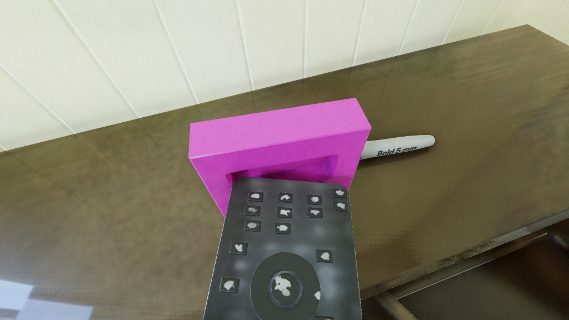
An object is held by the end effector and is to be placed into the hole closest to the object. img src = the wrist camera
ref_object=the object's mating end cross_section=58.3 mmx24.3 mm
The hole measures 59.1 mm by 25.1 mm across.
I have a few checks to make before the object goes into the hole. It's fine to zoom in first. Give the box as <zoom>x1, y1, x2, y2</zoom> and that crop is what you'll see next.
<zoom>180, 90, 410, 320</zoom>
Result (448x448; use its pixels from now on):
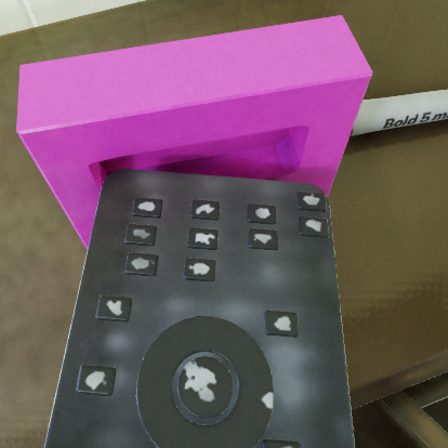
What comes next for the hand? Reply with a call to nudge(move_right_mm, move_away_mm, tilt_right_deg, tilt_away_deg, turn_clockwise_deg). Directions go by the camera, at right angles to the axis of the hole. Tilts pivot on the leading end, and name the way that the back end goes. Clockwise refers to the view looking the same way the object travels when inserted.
nudge(-1.7, -3.2, 14, 2, -5)
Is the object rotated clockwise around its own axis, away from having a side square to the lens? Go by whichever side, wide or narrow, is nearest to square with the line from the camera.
yes
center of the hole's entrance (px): (202, 168)
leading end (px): (214, 194)
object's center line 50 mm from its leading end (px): (202, 397)
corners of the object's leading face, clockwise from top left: (112, 165), (321, 181), (302, 220), (120, 206)
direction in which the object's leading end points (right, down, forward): [0.06, -0.80, 0.59]
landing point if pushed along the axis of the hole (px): (209, 172)
